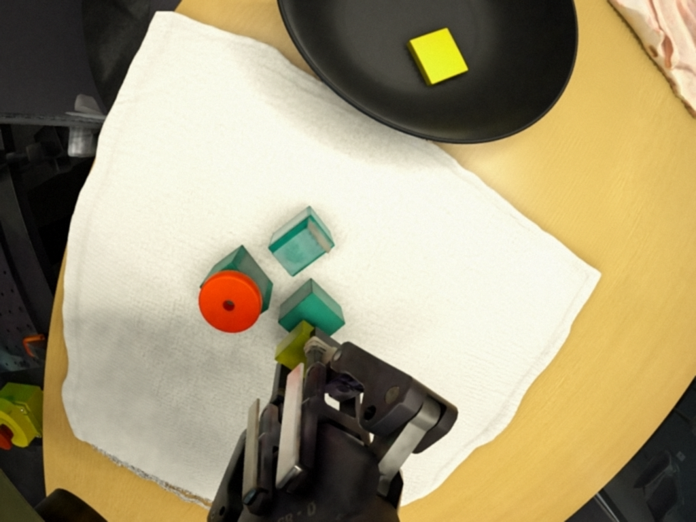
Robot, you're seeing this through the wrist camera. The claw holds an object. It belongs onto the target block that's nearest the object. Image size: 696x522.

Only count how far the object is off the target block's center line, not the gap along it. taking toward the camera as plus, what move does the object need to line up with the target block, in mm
+11 mm
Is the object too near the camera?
No
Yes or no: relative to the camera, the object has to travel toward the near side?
Yes
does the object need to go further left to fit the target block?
no
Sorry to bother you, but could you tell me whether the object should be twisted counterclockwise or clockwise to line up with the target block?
Clockwise
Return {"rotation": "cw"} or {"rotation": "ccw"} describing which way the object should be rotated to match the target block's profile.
{"rotation": "cw"}
